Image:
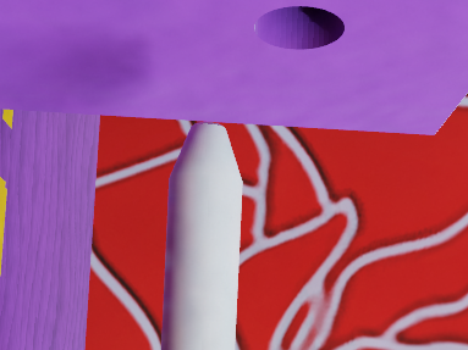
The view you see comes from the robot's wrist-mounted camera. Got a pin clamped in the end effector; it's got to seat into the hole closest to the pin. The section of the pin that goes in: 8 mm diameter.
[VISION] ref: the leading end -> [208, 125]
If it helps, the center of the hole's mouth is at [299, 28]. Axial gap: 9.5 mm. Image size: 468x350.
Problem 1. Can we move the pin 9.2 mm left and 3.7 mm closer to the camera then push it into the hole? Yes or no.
No. That move goes the wrong way. Tilt the pin's tail end 7° closer to the camera, pivoting on its leading end. Move the pin 9.2 mm right and 3.7 mm closer to the camera. Then slide it straight in.

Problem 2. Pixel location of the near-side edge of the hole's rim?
[302, 6]

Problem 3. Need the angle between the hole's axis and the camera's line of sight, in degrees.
63

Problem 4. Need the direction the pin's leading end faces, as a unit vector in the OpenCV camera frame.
[0.05, -1.00, -0.01]

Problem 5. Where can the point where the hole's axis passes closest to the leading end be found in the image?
[295, 115]

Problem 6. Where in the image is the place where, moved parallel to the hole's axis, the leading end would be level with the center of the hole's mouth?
[212, 42]

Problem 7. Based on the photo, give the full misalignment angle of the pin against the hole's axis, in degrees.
7
